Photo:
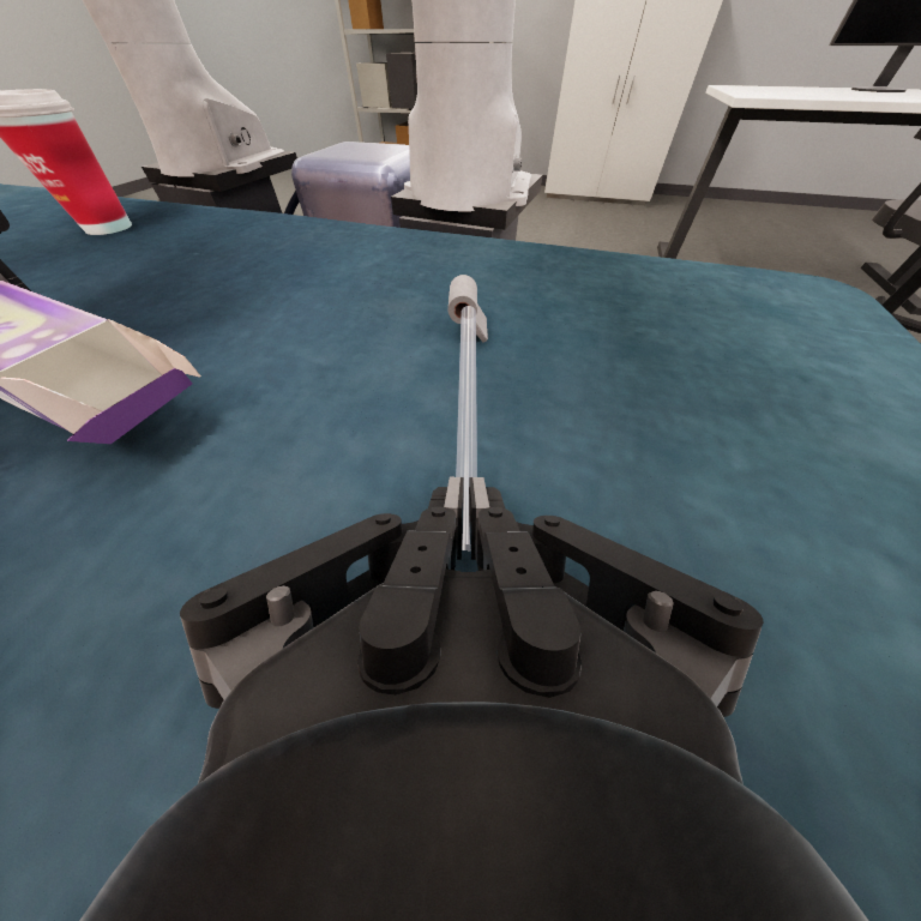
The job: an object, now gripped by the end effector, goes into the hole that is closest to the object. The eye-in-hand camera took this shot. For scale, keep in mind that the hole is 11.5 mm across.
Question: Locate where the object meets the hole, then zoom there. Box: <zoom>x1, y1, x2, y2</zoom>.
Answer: <zoom>410, 250, 530, 370</zoom>
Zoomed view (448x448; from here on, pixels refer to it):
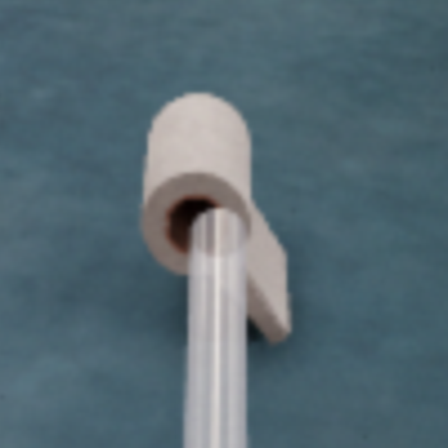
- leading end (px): (218, 233)
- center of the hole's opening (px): (196, 226)
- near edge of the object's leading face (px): (219, 208)
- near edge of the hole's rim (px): (196, 197)
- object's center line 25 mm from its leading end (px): (217, 310)
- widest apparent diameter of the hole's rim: 57 px
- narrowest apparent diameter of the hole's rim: 55 px
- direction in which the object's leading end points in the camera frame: [0.02, -0.84, 0.55]
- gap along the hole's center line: 2.3 mm
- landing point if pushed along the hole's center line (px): (218, 227)
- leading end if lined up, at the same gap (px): (195, 231)
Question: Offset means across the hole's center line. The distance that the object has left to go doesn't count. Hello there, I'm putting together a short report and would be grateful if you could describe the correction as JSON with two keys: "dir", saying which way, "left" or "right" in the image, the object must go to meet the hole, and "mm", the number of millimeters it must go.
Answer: {"dir": "left", "mm": 4.6}
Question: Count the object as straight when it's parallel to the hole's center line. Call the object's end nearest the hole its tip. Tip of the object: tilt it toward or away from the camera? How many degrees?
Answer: Away, 5.3°
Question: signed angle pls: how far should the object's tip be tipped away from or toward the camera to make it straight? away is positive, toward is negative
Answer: +5.3°
